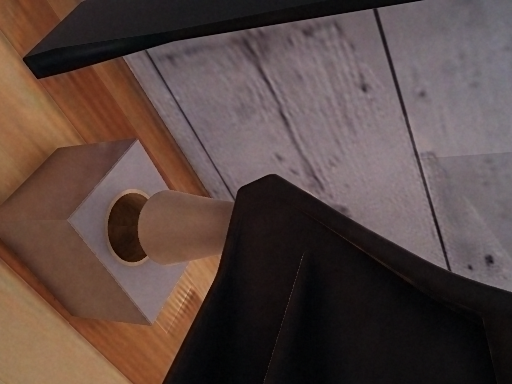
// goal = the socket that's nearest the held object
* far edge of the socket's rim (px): (157, 227)
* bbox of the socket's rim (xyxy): [107, 192, 157, 262]
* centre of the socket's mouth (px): (134, 227)
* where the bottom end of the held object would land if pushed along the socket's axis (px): (116, 227)
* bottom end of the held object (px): (167, 227)
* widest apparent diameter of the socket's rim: 70 px
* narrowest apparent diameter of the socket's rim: 50 px

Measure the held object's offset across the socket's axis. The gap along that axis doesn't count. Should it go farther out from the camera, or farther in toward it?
Farther out from the camera, 8.4 mm.

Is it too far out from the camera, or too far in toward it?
Too far in toward the camera, 8.4 mm.

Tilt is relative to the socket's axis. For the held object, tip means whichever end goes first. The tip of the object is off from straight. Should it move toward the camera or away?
toward

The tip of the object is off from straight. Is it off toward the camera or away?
away
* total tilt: 10°
